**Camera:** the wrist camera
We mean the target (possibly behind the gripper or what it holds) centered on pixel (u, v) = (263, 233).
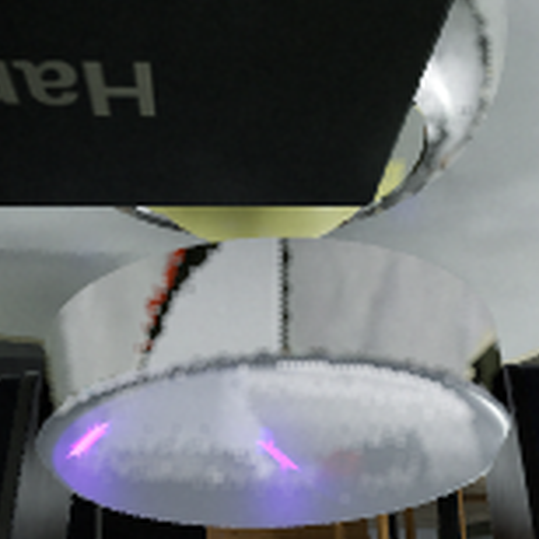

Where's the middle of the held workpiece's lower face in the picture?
(270, 368)
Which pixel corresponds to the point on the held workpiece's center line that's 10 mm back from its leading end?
(273, 432)
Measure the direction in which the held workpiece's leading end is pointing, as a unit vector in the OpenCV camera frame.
[-0.03, -0.92, 0.40]
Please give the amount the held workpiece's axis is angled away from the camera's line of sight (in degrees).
63°
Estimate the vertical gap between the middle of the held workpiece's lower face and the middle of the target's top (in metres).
0.0211 m
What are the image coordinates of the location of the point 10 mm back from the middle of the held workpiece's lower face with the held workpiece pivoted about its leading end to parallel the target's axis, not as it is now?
(273, 436)
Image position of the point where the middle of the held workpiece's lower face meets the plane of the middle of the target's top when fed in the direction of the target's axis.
(265, 233)
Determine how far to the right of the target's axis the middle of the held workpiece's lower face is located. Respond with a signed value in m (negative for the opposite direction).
0.0003
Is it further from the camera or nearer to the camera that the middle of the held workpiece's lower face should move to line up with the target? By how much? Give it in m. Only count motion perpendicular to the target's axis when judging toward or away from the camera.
0.0000 m
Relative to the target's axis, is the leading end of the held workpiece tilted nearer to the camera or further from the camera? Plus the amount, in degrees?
Further, 10°
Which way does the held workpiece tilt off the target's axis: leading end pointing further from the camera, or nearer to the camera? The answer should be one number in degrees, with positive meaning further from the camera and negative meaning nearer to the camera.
10
